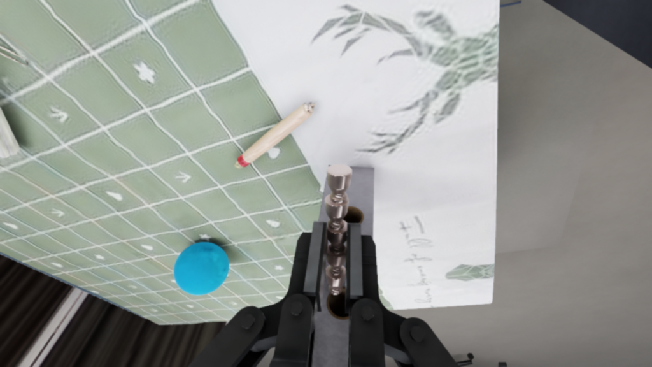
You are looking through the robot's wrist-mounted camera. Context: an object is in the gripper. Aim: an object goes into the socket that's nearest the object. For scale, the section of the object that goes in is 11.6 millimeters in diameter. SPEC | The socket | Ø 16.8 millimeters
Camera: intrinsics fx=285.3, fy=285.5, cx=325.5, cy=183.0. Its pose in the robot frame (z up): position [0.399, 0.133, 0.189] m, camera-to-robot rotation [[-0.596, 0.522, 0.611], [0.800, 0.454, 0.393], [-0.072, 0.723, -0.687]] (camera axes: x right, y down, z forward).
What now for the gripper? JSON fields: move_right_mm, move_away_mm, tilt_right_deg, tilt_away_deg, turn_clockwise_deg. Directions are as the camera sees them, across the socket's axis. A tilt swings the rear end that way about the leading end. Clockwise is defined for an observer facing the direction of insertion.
{"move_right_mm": 4.2, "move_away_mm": -4.1, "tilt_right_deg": -2, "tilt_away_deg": -16, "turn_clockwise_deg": 0}
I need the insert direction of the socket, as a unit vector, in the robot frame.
[0.78, 0.63, 0.00]
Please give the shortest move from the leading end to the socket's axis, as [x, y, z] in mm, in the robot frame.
[-2.8, 3.5, 3.8]
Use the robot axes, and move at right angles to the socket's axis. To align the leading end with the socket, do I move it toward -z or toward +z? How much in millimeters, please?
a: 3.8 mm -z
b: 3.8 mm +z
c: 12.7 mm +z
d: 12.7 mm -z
b
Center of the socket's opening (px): [342, 302]
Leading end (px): [335, 289]
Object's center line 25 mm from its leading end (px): [336, 258]
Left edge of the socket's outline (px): [328, 302]
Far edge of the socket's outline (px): [342, 288]
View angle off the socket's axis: 21 degrees
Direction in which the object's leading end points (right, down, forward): [0.00, 0.87, 0.50]
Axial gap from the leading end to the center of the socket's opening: 8.6 mm
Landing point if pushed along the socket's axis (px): [335, 295]
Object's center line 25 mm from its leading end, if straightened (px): [334, 269]
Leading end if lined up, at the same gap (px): [342, 296]
